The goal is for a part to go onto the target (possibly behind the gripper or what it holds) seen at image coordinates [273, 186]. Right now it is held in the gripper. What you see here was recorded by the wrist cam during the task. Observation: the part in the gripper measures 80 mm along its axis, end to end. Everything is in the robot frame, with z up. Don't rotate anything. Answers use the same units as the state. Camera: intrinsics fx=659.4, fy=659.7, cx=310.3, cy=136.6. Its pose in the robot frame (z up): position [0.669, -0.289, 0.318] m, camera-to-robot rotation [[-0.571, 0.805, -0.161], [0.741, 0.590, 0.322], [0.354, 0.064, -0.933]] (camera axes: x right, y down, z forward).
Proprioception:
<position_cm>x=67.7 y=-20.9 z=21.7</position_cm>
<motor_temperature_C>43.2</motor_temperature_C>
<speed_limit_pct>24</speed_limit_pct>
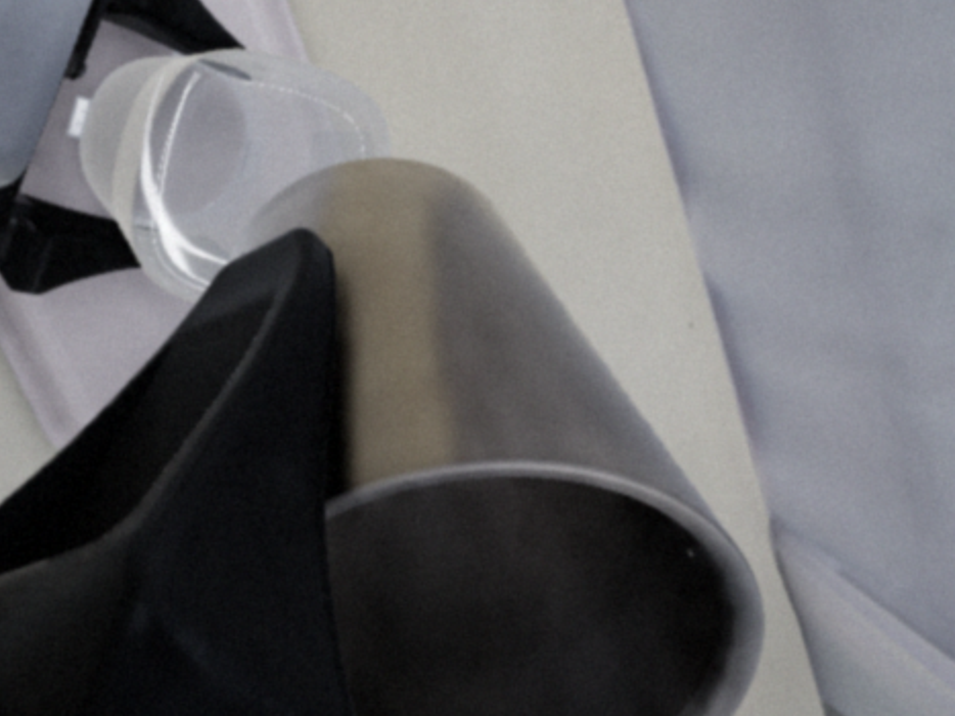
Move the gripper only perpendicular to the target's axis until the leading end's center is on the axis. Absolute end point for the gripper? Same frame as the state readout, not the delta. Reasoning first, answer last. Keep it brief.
Now at x=67.7 y=-20.9 z=21.7
Move by x=-0.8 y=-2.9 z=0.0
x: 67.7 - 0.8 = 66.9
y: -20.9 - 2.9 = -23.8
z: 21.7 + 0.0 = 21.7
=> x=66.9 y=-23.8 z=21.7

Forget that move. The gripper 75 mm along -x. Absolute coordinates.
x=60.2 y=-20.9 z=21.7
